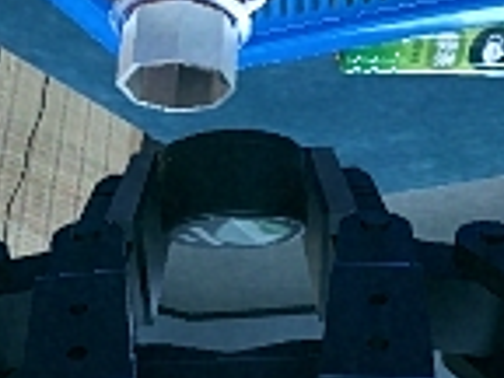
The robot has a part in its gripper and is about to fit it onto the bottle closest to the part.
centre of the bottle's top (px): (175, 87)
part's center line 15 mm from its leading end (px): (234, 224)
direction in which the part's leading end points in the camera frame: [-0.05, -0.93, 0.36]
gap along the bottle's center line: 12.9 mm
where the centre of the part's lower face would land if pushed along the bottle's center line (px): (233, 101)
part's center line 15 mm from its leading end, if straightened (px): (229, 224)
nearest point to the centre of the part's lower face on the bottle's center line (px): (171, 144)
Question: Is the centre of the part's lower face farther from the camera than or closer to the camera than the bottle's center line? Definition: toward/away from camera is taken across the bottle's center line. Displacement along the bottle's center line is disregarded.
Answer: farther
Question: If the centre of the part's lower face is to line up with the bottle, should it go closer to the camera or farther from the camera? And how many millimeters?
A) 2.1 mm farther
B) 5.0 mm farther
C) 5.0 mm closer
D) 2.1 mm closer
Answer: C
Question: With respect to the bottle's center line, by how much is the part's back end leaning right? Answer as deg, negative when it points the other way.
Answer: 4
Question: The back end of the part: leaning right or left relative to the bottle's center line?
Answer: right
